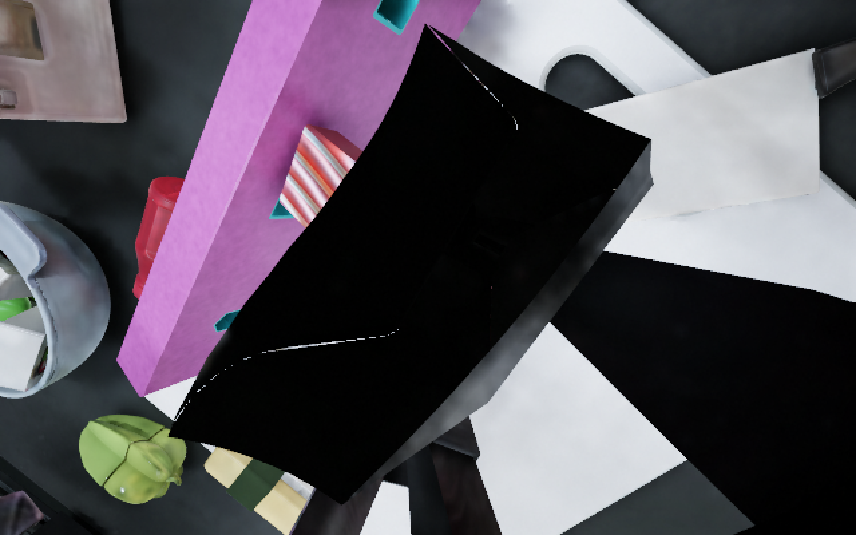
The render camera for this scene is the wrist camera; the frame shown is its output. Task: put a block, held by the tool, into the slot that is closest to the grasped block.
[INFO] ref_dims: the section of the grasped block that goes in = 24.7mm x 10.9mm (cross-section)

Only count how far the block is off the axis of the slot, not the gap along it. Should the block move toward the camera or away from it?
away
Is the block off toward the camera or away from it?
toward
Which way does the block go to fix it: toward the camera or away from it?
Away from the camera, 9 mm.
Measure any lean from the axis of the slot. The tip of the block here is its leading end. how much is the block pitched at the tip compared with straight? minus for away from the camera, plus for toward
-9°
